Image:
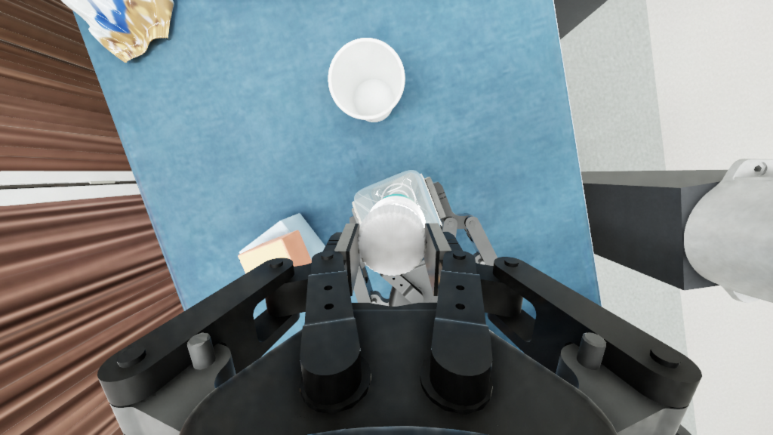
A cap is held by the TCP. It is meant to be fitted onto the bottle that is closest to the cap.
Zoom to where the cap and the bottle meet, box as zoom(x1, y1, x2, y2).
zoom(340, 160, 440, 260)
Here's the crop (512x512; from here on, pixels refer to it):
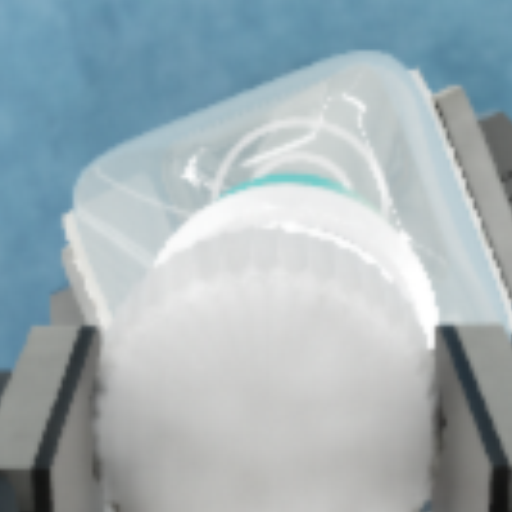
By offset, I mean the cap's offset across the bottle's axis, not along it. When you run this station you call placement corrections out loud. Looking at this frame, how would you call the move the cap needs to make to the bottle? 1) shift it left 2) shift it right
2
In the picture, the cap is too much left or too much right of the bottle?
Too much left
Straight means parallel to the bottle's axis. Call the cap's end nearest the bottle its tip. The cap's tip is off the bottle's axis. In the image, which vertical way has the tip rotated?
Up
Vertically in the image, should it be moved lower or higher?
Higher
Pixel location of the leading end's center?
(265, 385)
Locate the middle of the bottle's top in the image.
(284, 359)
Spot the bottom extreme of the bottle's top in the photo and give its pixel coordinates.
(283, 491)
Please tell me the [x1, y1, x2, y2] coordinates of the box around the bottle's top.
[152, 226, 417, 488]
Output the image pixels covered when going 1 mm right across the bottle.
8.8
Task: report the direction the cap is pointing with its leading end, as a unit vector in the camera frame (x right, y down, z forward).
[0.02, -0.35, 0.94]
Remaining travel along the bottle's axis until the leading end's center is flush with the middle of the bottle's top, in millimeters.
Hard to tell from nearly end-on: probably 0 to 16 mm. A look from the side would settle it.
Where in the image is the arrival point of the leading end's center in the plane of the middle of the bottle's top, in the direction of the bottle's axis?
(267, 373)
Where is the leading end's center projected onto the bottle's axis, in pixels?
(283, 371)
